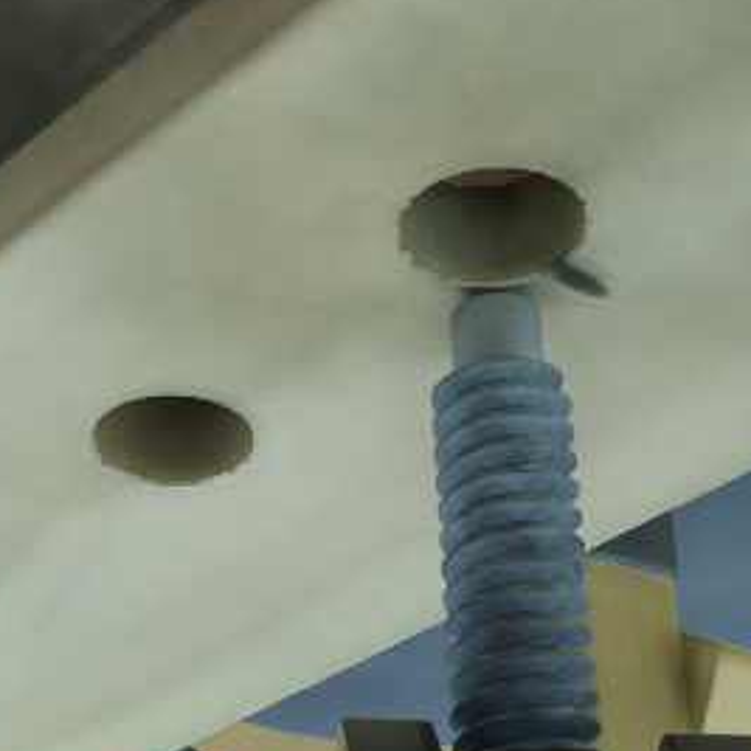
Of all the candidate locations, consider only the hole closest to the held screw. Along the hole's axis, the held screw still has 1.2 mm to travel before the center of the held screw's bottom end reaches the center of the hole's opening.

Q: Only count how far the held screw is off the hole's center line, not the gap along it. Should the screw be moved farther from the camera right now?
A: No
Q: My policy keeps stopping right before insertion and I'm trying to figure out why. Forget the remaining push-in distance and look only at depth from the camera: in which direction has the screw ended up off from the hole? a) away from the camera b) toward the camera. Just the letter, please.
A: a
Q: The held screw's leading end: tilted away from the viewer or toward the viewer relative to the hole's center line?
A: toward
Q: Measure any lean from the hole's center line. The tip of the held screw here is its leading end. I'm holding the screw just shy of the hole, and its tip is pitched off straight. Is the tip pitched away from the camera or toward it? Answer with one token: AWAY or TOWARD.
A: TOWARD
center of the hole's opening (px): (492, 229)
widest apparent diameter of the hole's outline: 187 px
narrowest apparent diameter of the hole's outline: 114 px
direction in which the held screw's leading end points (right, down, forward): [0.00, -0.90, 0.44]
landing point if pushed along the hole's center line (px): (493, 299)
